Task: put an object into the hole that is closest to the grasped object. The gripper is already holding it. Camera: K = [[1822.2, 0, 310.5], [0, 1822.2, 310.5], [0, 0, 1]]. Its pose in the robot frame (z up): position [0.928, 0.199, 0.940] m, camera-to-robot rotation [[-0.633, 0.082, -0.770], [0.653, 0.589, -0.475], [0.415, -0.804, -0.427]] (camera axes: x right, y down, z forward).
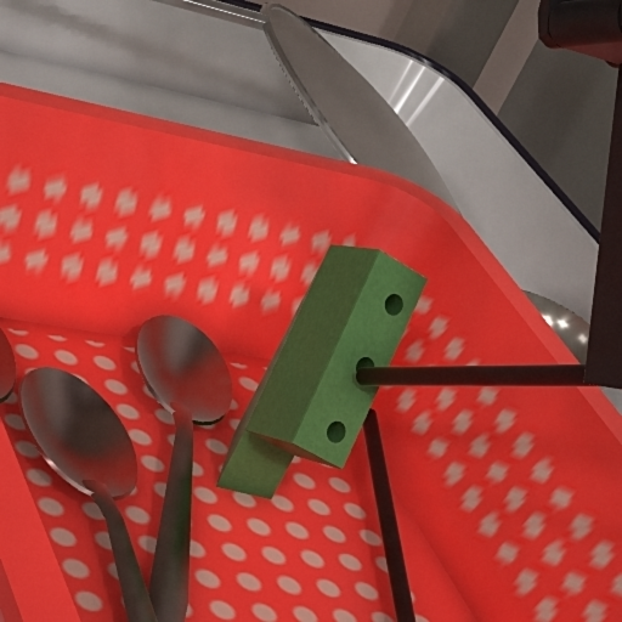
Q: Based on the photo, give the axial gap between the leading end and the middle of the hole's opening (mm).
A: 3
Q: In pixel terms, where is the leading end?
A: (363, 376)
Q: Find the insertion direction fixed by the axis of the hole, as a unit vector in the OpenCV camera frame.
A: [-0.51, -0.08, 0.86]
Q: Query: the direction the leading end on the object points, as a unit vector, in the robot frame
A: [-0.31, -0.73, -0.61]
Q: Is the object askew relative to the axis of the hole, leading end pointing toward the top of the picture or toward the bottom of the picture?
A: Down
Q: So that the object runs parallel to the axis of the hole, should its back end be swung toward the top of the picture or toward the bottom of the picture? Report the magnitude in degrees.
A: 6.7° down
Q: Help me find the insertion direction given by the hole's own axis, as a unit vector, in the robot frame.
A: [-0.34, -0.79, -0.51]
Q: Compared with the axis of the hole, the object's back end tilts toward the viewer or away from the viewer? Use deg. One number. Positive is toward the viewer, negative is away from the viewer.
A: -0.3
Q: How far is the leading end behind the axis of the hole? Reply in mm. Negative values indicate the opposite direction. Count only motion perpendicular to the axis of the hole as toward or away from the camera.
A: -2
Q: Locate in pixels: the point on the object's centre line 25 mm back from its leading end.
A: (414, 376)
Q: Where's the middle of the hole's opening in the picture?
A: (365, 368)
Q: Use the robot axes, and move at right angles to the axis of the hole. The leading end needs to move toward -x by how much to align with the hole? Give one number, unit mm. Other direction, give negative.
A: 2
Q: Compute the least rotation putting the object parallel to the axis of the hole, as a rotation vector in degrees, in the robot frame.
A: [-6, 3, 0]
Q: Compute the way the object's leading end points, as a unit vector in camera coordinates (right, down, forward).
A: [-0.53, 0.03, 0.85]
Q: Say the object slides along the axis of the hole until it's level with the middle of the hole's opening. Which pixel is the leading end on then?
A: (358, 375)
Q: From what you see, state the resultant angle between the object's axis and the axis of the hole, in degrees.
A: 6.7
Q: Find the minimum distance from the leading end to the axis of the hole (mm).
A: 3
